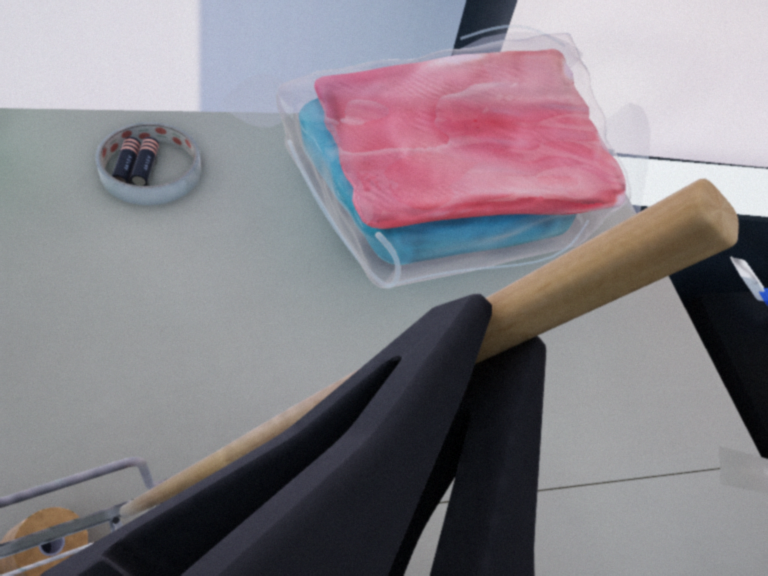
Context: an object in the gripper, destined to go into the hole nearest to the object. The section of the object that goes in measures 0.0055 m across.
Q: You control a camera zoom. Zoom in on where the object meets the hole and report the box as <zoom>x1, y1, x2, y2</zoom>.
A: <zoom>10, 396, 190, 576</zoom>
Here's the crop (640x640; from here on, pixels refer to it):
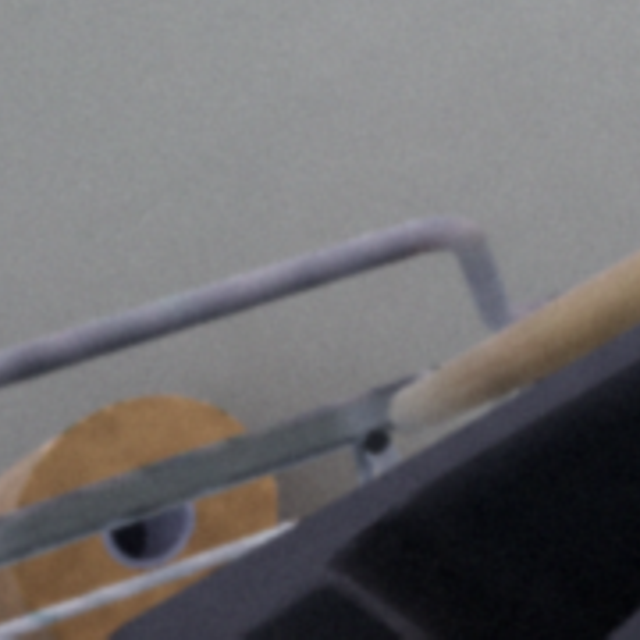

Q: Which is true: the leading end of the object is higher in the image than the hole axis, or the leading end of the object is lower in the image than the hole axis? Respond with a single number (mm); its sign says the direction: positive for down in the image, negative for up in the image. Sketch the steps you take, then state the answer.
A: Leading end at [412, 410], hole at [148, 522]
Gap along the axis ≈ 103.5 mm
Pushed straight in, it lands at [157, 533]
Its miss has a component of 10.6 px down in the image
Scale that way ≈ 7.92 px/mm
Offset = 10.6 / 7.92 = 1.3 mm
Answer: +1.3

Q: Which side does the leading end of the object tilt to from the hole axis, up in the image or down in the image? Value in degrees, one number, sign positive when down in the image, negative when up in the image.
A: -1

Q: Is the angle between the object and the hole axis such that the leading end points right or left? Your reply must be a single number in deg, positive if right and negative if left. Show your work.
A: Leading end at [412, 410]
50 mm back along its center line: [569, 330]
If it were straight, that would be at [595, 320]
The difference has a component of 24.5 px left
At about 10.54 px/mm, that's 24.5 / 10.54 = 2.3 mm
Its rear end leans asin(2.3 / 50) = 3° that way, so its leading end points right
Answer: +3
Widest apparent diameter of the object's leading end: 51 px
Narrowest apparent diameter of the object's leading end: 46 px
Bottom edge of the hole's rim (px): [139, 560]
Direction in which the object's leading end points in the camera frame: [-0.57, 0.39, 0.72]
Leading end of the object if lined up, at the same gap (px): [401, 395]
